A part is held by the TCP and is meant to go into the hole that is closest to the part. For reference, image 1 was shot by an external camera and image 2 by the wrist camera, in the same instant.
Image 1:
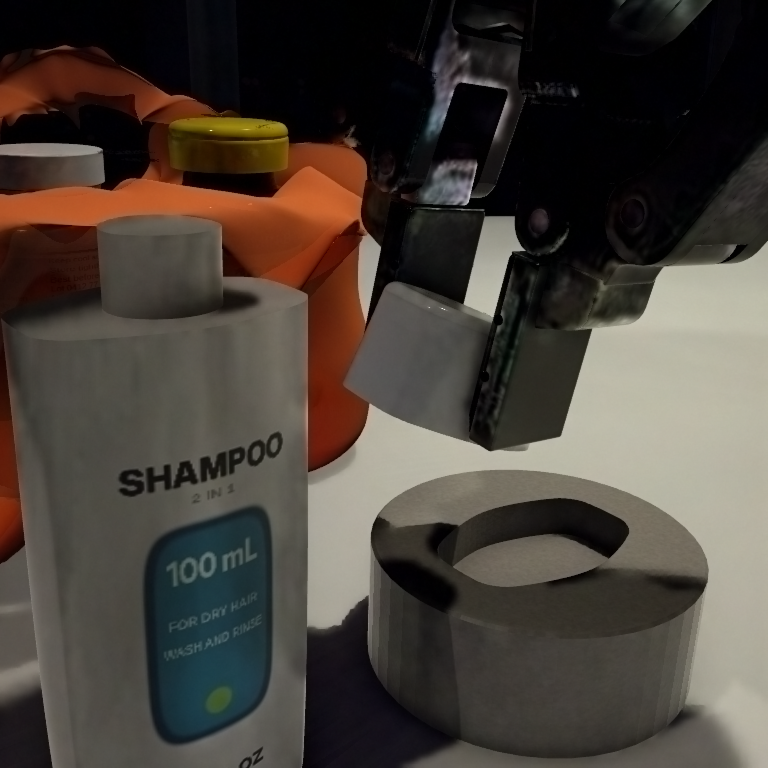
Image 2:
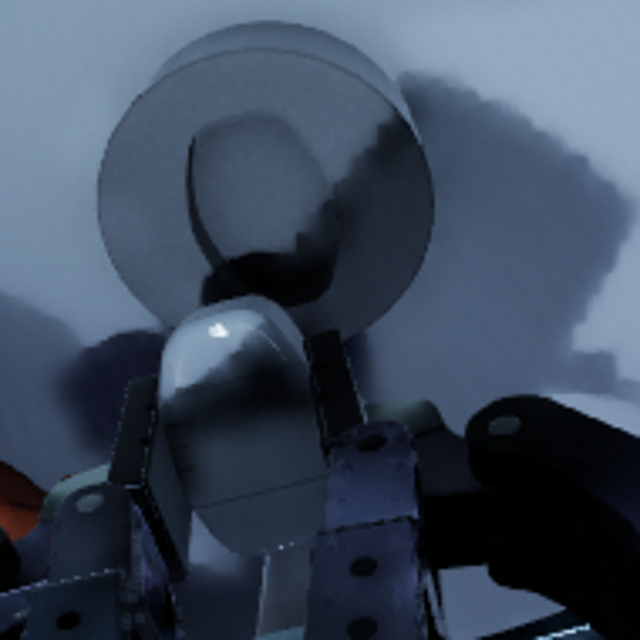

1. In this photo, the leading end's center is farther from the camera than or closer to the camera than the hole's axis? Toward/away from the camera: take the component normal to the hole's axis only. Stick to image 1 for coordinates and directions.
Closer

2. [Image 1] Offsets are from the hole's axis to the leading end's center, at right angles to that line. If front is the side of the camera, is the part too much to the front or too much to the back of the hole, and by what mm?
Too much to the front, 15 mm.

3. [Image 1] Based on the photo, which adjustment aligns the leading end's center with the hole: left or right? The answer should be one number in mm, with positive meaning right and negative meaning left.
23

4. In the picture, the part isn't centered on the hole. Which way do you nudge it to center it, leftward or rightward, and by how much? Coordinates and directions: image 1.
Rightward, 23 mm

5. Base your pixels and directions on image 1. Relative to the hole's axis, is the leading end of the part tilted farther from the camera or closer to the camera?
Closer

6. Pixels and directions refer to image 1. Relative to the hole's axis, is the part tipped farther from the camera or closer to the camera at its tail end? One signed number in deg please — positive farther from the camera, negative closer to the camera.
13
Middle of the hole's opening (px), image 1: (535, 538)
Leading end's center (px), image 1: (439, 417)
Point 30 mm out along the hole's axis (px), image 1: (547, 417)
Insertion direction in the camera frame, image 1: [-0.03, 0.94, 0.34]
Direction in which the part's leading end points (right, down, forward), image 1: [-0.40, 0.90, 0.15]
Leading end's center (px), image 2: (255, 409)
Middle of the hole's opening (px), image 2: (263, 216)
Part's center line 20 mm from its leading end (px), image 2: (247, 436)
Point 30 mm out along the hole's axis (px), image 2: (252, 282)
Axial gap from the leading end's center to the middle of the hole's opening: 34 mm
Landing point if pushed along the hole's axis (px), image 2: (266, 320)
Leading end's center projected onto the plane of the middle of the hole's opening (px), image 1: (431, 561)

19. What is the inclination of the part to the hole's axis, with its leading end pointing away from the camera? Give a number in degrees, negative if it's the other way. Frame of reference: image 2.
24

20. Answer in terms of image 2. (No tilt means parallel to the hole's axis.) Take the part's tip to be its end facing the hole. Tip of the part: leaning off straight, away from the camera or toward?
Away

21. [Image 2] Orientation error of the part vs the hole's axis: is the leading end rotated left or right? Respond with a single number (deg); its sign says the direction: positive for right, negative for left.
3

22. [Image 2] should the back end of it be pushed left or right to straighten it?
right
